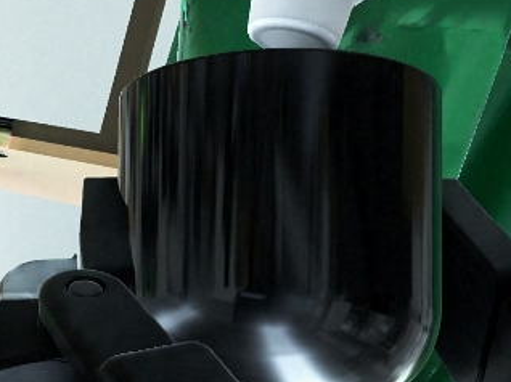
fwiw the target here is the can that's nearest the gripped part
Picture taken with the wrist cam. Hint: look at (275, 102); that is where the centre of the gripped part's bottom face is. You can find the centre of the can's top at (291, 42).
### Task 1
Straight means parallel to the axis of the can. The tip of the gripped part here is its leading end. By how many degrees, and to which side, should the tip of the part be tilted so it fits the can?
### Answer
13° to the right
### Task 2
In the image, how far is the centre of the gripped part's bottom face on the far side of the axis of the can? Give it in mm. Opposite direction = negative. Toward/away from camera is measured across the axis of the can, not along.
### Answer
1.6
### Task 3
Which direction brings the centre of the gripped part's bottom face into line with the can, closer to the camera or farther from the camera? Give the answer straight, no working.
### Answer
Closer
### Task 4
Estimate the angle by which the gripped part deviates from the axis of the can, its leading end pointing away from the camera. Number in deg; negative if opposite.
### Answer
1
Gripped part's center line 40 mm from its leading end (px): (273, 336)
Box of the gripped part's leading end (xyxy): [119, 47, 441, 142]
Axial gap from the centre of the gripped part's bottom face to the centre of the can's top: 10.3 mm
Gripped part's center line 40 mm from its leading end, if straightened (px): (219, 329)
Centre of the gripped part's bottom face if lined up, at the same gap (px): (277, 100)
